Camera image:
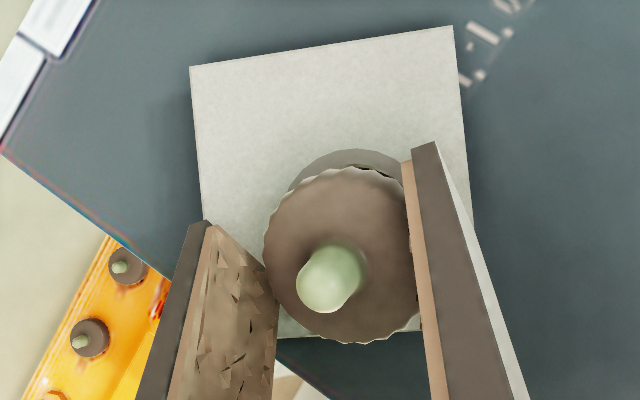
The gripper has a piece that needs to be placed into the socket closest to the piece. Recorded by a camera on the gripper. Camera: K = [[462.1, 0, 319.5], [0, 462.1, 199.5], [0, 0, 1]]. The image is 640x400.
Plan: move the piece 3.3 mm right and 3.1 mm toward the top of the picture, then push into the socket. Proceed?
Not yet. That move goes the wrong way. Swing the piece's back end 9° right and 11° toward the top of the picture, pivoting on its leading end. Shift the piece 3.3 mm left and 3.1 mm toward the top of the picture. Then push it straight in.

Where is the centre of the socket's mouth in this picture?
[354, 225]

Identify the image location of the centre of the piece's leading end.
[353, 249]

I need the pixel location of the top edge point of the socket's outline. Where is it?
[354, 163]

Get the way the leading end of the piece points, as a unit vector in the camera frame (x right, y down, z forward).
[0.31, -0.20, 0.93]

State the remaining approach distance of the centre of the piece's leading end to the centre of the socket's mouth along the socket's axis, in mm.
Unclear from nearly end-on: about 28 to 43 mm. A look from the side would help.

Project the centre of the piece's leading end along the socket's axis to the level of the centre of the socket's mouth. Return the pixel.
[365, 235]

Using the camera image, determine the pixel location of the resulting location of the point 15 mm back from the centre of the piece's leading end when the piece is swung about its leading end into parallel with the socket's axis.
[345, 257]

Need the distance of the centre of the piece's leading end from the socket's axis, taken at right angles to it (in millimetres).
4.5
